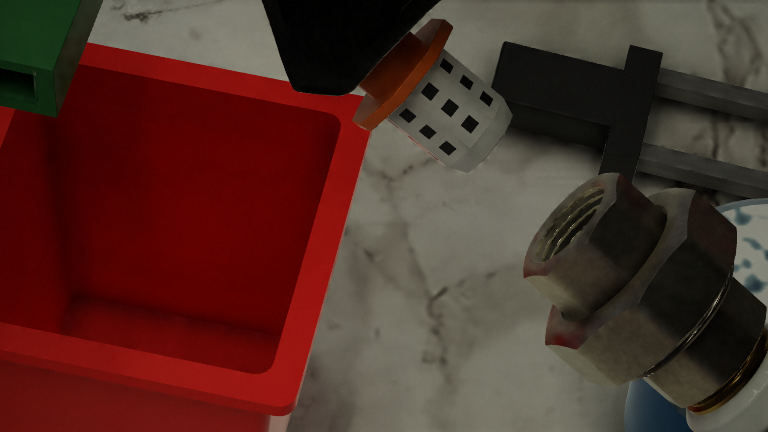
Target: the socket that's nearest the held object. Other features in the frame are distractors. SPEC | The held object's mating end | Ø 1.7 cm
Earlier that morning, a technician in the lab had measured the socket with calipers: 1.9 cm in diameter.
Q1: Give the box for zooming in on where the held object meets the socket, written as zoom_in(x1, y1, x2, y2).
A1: zoom_in(330, 0, 700, 370)
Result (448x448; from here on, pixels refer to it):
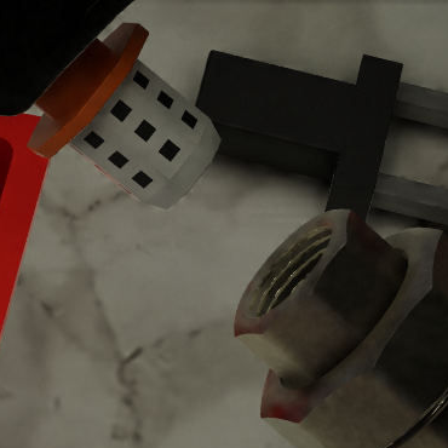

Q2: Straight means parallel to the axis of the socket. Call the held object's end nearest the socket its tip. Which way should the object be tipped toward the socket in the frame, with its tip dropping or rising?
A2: dropping

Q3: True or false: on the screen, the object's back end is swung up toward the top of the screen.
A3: False

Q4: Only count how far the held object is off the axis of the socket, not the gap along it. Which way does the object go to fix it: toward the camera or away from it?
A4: Toward the camera, 1.2 mm.

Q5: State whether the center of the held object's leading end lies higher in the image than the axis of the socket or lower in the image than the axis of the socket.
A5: Higher

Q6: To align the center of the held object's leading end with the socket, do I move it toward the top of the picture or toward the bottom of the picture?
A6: Down

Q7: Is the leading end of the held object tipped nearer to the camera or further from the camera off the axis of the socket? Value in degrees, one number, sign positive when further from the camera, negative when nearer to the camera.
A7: -2

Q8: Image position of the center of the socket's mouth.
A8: (287, 269)

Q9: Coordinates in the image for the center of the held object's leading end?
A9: (190, 174)

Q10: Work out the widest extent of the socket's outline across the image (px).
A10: 117

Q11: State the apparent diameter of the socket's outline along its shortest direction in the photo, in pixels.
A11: 35

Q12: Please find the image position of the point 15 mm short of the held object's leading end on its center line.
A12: (119, 116)

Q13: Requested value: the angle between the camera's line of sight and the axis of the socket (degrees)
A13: 73

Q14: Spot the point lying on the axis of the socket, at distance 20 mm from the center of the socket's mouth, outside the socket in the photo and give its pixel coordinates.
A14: (197, 190)

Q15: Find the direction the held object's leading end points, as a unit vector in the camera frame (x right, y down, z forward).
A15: [0.76, 0.61, 0.21]

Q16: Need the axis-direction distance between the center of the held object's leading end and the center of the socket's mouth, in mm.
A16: 22.3

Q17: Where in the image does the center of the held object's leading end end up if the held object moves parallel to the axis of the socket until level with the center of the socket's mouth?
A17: (290, 262)
